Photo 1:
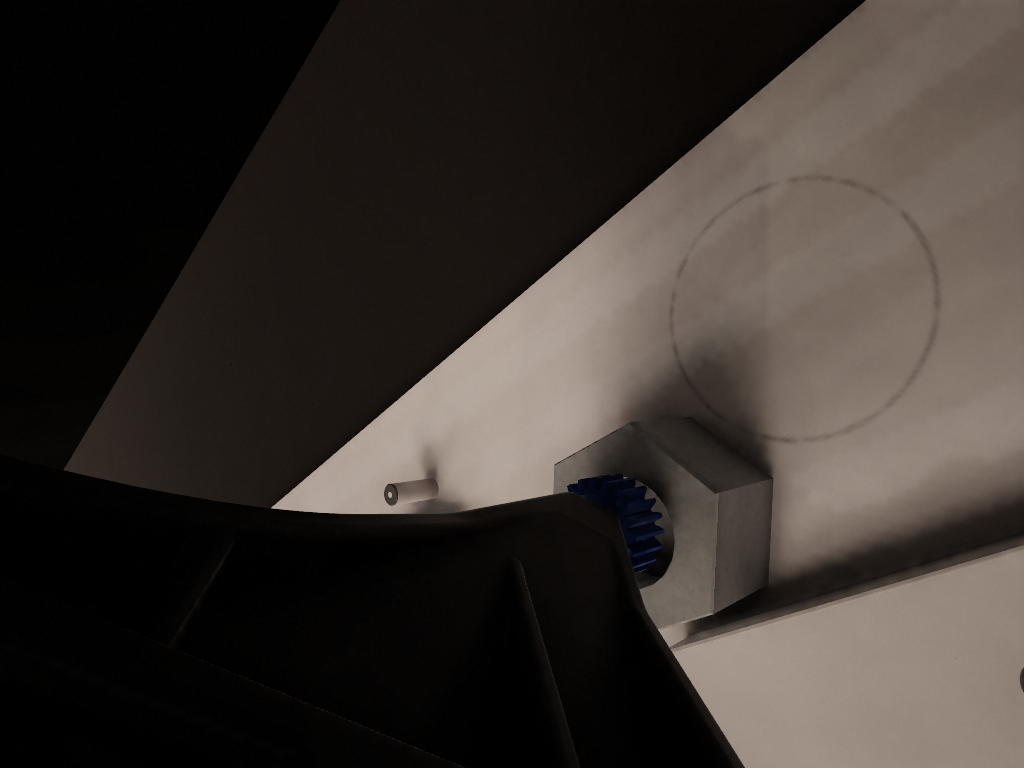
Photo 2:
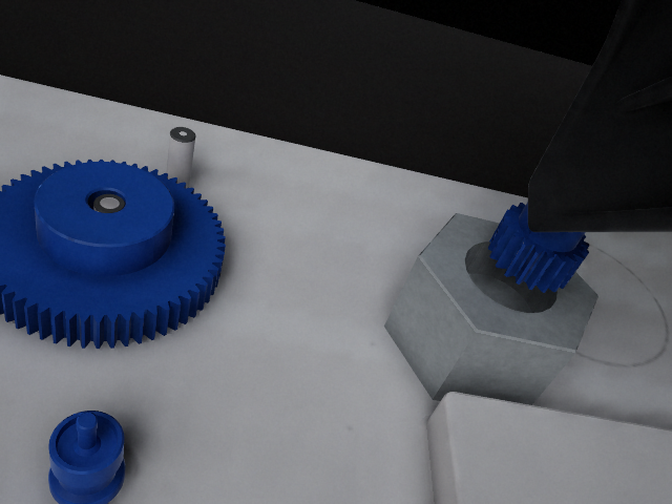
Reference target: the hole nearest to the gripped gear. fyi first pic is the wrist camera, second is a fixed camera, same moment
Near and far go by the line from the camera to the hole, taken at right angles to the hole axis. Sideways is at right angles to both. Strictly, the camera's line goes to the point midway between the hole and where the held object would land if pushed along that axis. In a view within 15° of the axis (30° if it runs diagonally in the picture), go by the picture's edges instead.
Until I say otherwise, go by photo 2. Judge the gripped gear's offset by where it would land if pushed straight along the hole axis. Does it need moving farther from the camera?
No.

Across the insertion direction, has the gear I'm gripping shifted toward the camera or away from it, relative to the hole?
It has shifted away from the camera.

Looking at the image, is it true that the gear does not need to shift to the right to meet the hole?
Yes

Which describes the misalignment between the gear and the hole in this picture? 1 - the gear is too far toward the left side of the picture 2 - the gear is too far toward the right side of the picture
2
